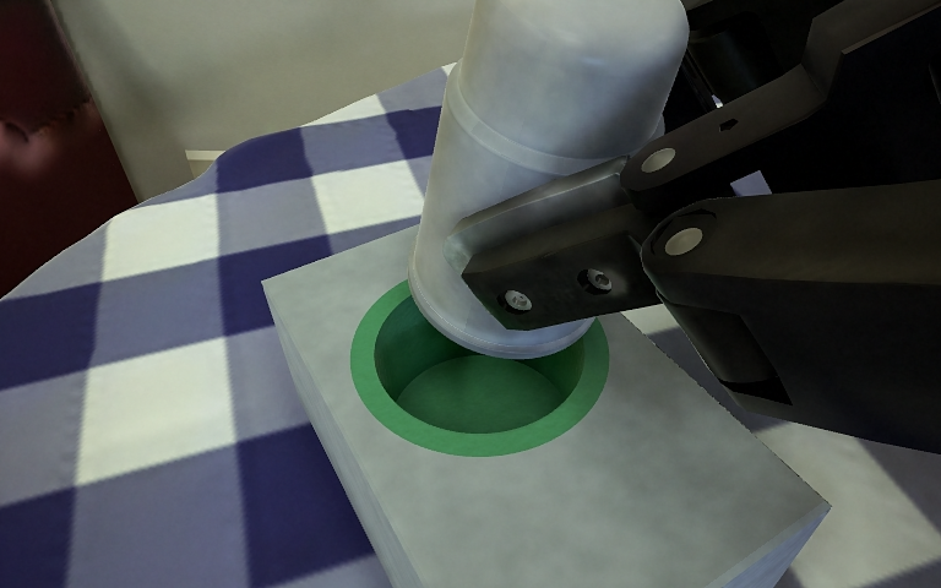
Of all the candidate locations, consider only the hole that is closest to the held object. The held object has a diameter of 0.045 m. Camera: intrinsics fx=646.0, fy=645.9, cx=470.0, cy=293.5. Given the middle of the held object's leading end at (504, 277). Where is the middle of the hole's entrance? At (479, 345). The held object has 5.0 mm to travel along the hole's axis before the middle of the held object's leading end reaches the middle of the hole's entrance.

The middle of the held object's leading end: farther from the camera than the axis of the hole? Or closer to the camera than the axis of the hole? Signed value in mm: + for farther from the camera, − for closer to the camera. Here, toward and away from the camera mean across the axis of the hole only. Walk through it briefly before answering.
Bottom at (504, 277), hole at (479, 345)
Gap along the axis ≈ 5.0 mm
Pushed straight in, it lands at (504, 293)
Its miss has a component of 52.3 px farther from the camera
Scale that way ≈ 3.14 px/mm
Offset = 52.3 / 3.14 = 16.7 mm
Answer: 16.7
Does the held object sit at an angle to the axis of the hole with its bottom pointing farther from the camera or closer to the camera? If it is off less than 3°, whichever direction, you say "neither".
farther
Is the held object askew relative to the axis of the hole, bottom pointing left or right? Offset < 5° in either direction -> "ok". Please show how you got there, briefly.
Bottom at (504, 277)
50 mm back along its center line: (559, 91)
If it were straight, that would be at (509, 68)
The difference has a component of 49.0 px right
At about 5.74 px/mm, that's 49.0 / 5.74 = 8.5 mm
Its top leans asin(8.5 / 50) = 10° that way, so its bottom points left
Answer: left
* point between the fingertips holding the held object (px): (502, 207)
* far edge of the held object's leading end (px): (505, 210)
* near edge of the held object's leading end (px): (502, 359)
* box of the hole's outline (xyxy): [374, 275, 584, 433]
